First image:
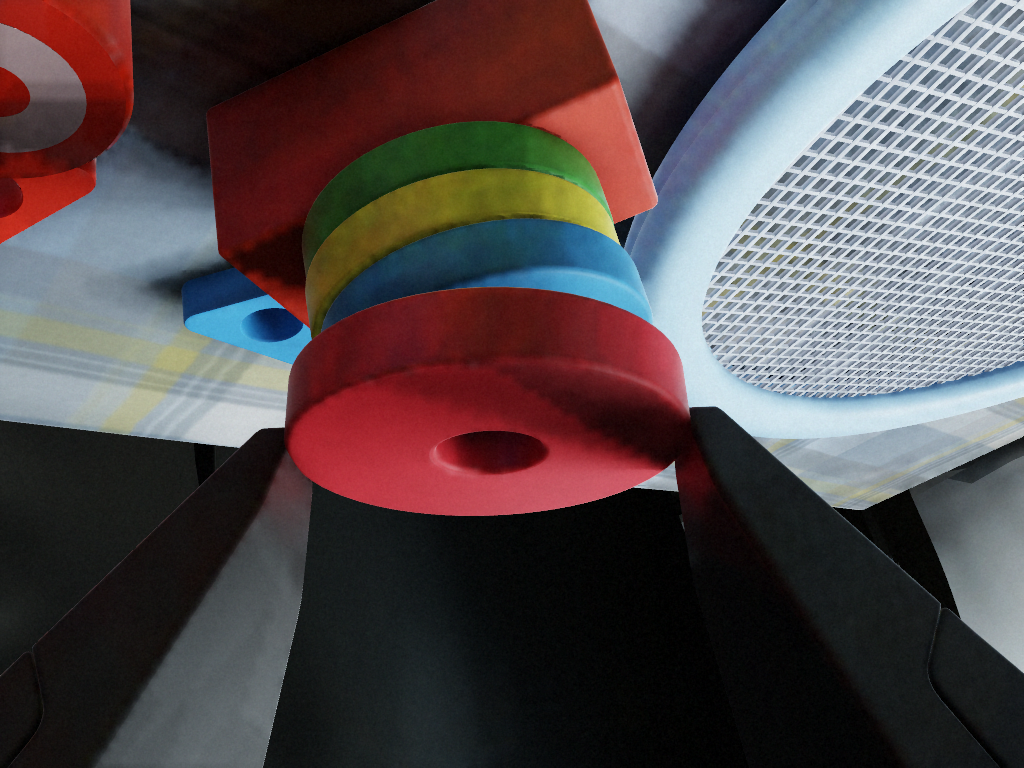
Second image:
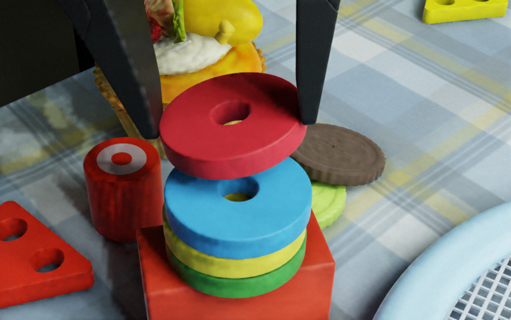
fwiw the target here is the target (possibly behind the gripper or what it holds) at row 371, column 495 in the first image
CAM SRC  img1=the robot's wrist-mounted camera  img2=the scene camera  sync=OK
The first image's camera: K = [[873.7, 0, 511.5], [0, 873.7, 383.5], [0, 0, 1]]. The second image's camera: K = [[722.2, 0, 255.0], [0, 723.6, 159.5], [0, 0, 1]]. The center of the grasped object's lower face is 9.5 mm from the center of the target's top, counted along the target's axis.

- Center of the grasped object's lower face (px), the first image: [487, 390]
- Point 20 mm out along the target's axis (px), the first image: [530, 510]
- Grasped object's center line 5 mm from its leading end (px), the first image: [488, 430]
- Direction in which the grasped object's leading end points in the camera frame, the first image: [-0.04, -0.89, 0.45]
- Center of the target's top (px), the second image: [238, 187]
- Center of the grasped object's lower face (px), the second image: [235, 133]
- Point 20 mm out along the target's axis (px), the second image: [238, 132]
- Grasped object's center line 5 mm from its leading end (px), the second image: [232, 119]
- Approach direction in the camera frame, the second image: [-0.02, 0.78, 0.62]
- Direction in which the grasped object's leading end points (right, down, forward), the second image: [0.17, 0.77, 0.62]
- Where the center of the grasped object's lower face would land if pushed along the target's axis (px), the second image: [235, 157]
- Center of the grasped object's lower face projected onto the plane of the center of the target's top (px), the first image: [470, 320]
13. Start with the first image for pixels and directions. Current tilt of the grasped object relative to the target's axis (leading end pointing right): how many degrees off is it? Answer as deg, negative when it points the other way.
11
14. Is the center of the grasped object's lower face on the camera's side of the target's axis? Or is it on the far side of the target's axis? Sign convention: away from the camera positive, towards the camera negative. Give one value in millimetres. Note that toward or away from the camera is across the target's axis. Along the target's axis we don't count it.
-13.8
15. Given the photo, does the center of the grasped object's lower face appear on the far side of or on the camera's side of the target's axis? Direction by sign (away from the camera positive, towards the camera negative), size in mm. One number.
-13.8
